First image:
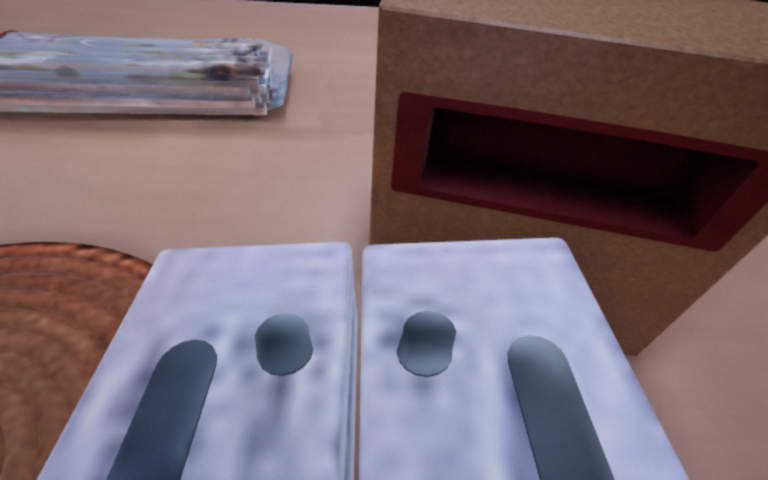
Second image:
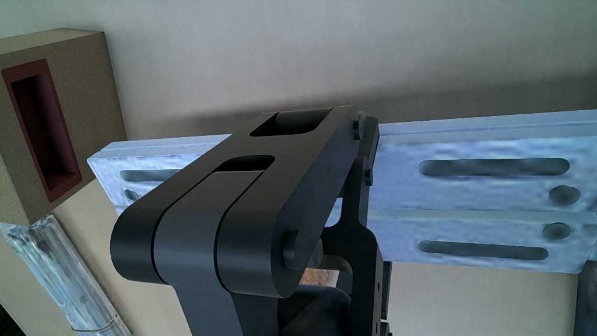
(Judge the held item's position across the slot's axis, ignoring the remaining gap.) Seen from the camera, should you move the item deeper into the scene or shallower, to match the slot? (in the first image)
Deeper
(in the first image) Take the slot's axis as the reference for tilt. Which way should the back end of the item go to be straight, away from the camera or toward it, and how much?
Away from the camera, 4 degrees.
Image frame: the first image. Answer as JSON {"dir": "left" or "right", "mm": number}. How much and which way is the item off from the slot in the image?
{"dir": "left", "mm": 34}
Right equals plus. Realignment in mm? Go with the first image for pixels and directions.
34 mm
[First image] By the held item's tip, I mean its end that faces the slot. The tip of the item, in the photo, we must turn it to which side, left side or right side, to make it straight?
right
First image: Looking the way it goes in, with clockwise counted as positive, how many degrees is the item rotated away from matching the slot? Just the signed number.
-4
